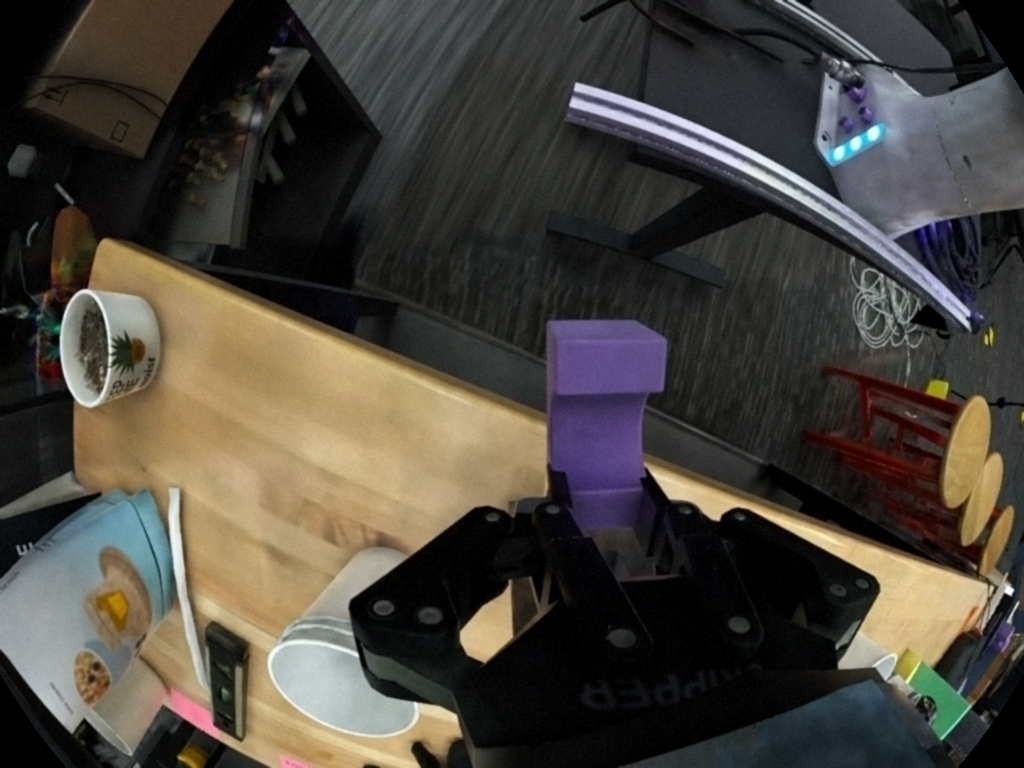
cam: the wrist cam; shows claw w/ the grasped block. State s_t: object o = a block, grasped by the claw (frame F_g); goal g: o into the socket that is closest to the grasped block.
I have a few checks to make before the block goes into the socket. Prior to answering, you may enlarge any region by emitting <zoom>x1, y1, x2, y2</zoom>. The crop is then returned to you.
<zoom>360, 260, 830, 730</zoom>
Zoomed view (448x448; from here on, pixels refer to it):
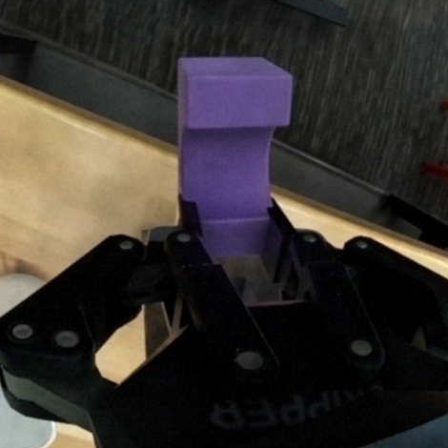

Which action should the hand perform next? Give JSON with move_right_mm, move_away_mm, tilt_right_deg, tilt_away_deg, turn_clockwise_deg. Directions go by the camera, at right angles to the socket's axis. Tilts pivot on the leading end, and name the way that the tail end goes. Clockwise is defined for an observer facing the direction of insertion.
{"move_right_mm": -1.0, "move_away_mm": -14.1, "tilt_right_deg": -1, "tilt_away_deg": 10, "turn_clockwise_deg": -2}

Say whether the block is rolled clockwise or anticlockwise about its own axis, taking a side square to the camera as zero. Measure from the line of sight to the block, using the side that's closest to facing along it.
anticlockwise

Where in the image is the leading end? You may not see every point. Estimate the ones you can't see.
(221, 231)

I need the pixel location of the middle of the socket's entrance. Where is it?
(214, 303)

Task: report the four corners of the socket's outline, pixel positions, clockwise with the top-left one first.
(167, 282), (245, 276), (269, 325), (175, 334)

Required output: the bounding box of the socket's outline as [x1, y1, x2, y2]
[167, 276, 269, 334]

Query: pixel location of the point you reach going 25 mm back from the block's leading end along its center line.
(225, 183)

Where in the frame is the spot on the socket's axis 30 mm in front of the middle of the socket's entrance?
(218, 245)

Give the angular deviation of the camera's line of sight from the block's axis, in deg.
55

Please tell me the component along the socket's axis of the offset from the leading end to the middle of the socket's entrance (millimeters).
30

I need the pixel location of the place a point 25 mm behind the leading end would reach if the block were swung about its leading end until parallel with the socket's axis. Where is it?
(224, 179)

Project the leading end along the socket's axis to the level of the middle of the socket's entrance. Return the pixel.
(218, 286)
